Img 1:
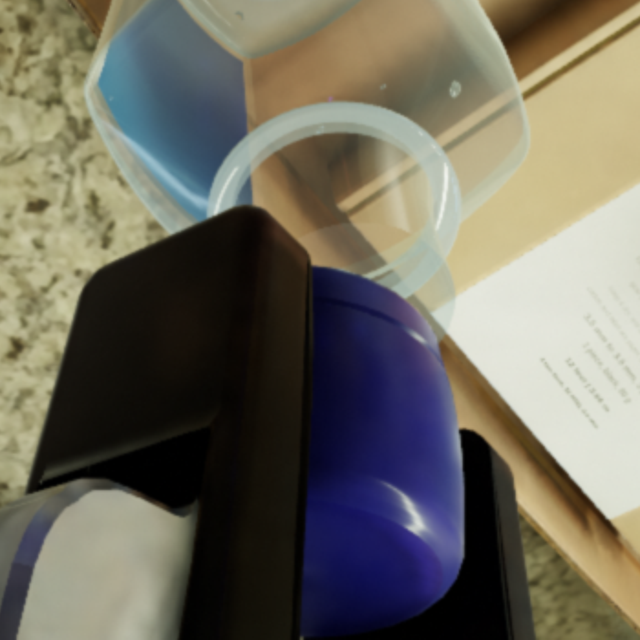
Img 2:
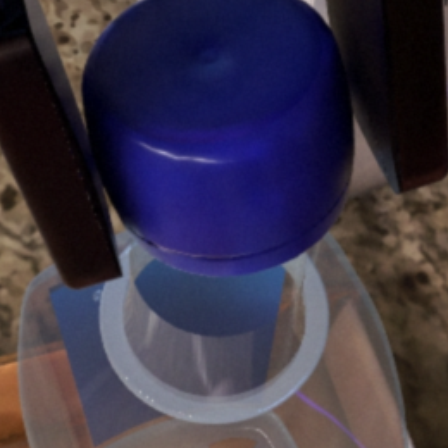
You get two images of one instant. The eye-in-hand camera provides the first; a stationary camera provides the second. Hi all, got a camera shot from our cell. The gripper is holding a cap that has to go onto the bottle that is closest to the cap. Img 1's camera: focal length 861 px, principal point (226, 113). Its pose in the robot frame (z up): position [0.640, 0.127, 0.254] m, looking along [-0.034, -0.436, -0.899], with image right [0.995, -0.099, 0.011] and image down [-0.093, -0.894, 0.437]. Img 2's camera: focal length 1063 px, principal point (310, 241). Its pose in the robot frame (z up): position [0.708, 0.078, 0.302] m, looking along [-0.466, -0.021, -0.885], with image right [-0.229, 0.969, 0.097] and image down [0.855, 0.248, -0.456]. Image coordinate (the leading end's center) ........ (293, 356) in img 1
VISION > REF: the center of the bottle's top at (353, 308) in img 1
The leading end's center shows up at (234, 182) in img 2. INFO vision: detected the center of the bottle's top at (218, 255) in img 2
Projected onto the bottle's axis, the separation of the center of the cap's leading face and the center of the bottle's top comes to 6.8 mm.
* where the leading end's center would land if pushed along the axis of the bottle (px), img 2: (232, 207)
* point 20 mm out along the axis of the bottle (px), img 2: (222, 176)
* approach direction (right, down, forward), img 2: [-0.10, 0.46, 0.88]
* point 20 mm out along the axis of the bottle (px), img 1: (385, 449)
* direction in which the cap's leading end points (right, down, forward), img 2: [0.08, 0.58, 0.81]

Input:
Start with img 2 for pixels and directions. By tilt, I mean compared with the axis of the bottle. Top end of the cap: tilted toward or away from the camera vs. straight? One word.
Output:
away

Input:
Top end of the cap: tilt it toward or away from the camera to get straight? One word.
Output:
toward
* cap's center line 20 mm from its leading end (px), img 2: (210, 70)

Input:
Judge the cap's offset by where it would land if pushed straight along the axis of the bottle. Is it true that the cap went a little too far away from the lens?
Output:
Yes
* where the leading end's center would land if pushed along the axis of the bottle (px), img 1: (288, 314)

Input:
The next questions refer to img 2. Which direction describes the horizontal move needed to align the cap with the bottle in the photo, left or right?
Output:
Left

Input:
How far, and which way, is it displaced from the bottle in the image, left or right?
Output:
1.5 mm right

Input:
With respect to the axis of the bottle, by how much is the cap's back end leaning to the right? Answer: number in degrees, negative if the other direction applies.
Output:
-10

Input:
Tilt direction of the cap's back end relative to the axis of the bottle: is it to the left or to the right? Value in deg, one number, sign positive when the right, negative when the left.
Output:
-10
